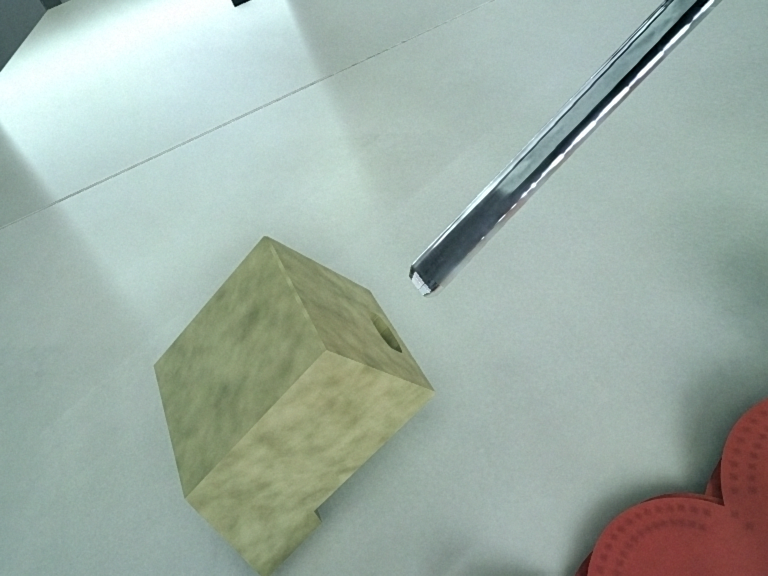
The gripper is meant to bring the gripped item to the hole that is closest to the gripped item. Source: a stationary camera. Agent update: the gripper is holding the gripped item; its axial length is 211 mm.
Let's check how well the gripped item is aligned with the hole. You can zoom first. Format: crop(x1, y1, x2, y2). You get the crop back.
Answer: crop(280, 160, 550, 430)
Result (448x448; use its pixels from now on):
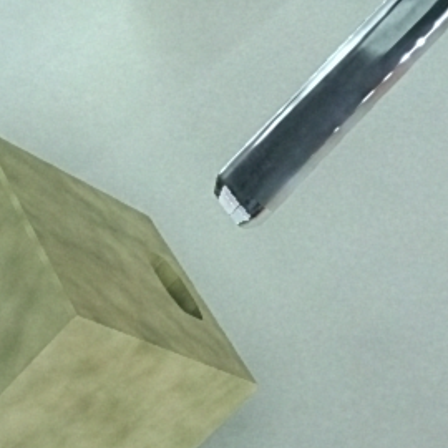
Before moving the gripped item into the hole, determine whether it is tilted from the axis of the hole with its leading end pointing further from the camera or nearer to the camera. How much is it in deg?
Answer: 1° further
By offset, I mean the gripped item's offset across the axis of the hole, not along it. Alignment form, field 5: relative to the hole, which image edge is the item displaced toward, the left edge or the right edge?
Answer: Left edge
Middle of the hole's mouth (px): (173,283)
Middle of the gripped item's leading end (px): (228,210)
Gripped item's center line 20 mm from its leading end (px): (328,107)
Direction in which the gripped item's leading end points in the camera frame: [-0.67, 0.70, 0.25]
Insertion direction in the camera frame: [-0.67, 0.70, 0.24]
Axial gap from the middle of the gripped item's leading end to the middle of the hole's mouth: 13.8 mm
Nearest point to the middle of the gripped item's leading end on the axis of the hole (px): (238,217)
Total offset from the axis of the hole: 1.8 mm
